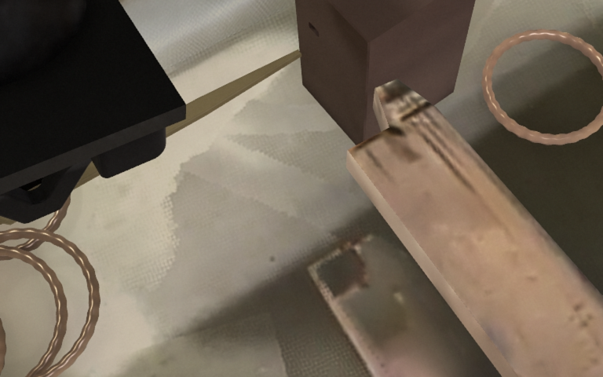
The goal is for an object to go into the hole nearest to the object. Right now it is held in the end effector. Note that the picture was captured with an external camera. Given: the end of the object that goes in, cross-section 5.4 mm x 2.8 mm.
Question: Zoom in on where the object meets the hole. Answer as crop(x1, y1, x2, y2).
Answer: crop(230, 0, 350, 120)
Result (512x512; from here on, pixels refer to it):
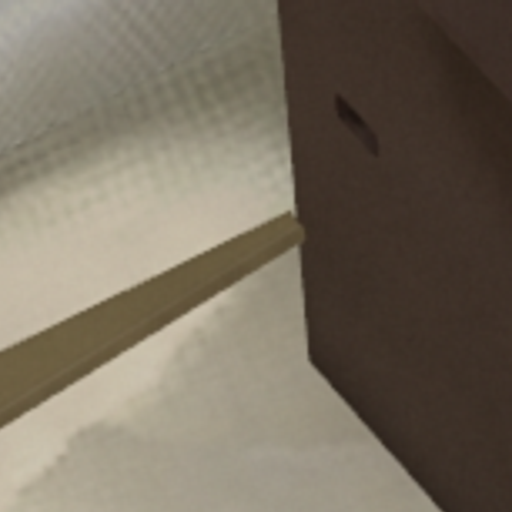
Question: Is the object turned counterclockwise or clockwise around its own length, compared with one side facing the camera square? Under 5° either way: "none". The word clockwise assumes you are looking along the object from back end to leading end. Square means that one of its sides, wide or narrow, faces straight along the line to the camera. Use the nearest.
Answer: Counterclockwise
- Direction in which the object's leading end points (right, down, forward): [0.85, -0.50, 0.19]
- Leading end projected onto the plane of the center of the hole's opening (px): (381, 171)
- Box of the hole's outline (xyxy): [335, 94, 379, 157]
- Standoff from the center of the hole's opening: 9 mm
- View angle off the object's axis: 74.5°
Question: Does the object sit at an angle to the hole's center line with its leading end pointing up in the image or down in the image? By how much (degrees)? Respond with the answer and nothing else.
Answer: 3.6° down
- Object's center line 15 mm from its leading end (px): (151, 305)
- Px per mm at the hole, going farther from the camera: 3.8
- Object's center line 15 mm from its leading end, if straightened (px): (158, 314)
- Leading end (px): (297, 225)
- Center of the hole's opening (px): (357, 125)
